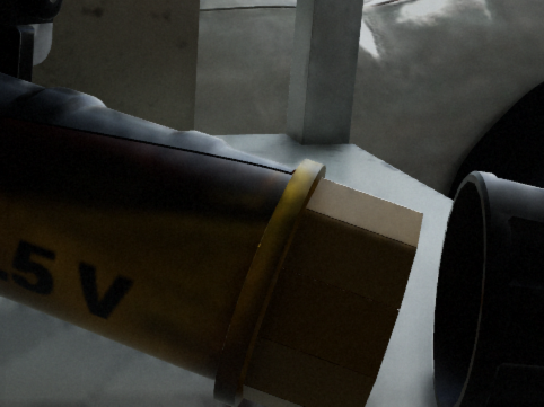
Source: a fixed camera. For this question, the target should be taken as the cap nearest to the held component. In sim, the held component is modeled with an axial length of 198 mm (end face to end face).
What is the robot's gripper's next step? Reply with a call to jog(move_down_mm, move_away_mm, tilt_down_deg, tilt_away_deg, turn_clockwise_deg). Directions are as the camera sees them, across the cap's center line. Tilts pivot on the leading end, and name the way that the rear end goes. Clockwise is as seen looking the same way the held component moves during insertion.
jog(-7.3, 5.6, 11, -1, 0)
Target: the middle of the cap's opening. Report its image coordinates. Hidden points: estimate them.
(455, 290)
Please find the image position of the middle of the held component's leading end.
(385, 317)
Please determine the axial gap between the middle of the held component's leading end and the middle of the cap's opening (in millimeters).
15
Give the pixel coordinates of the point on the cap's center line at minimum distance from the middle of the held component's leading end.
(387, 281)
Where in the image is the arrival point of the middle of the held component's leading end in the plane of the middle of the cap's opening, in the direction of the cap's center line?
(457, 327)
